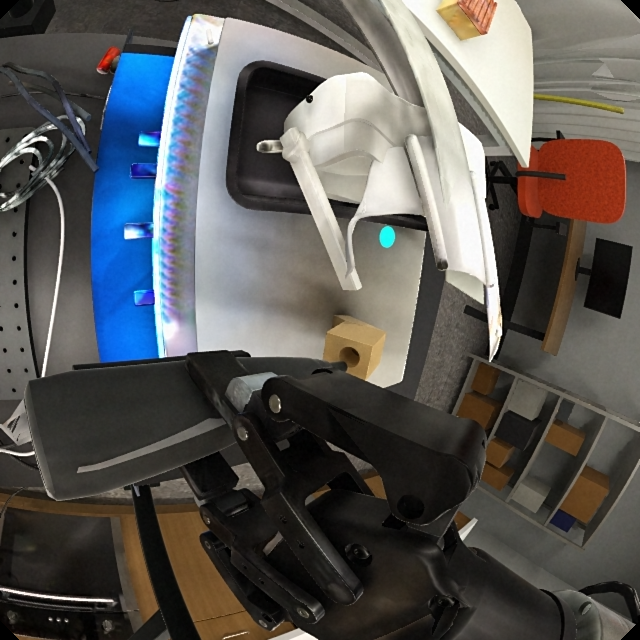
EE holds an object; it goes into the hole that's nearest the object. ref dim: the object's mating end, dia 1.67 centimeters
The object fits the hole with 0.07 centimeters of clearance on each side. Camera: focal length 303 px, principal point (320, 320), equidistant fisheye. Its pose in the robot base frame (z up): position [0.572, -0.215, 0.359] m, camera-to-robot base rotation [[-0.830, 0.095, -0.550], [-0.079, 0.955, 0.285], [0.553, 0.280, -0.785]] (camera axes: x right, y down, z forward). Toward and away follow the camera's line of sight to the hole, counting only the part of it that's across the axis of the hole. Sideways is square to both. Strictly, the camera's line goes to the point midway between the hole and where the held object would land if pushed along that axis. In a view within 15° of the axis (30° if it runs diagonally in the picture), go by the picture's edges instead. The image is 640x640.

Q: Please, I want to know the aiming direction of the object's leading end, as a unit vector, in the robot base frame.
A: [-0.91, 0.18, -0.38]
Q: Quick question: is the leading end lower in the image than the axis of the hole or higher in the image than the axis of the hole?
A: lower
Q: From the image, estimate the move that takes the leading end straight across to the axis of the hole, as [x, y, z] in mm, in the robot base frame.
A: [-1.3, -7.0, 2.4]
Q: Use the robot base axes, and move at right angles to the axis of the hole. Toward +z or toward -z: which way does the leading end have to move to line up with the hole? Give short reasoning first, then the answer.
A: Move toward the bottom of the picture ≈ -2.0 mm, along [-0.40, 0.60, 0.70]
Move further from the camera ≈ -7.3 mm, along [0.30, 0.80, -0.52]
z: -2.0 × 0.7 + -7.3 × -0.52 = 2.4 mm
So: +z
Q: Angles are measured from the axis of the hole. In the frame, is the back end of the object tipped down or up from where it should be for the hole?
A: up
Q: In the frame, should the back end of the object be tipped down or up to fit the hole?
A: down
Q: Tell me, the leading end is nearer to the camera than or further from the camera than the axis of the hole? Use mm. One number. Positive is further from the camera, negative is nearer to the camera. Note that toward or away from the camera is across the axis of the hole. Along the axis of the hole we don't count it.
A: 7.3
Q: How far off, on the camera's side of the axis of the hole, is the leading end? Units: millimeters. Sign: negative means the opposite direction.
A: -7.3
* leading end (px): (342, 367)
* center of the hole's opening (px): (349, 357)
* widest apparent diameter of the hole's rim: 22 px
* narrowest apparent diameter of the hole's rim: 19 px
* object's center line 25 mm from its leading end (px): (326, 372)
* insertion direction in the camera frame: [0.45, -0.22, 0.87]
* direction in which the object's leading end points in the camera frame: [0.53, -0.02, 0.85]
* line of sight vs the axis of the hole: 29°
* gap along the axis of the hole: 6.9 mm
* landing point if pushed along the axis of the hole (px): (345, 364)
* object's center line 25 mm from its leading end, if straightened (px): (328, 379)
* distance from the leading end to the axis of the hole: 7.5 mm
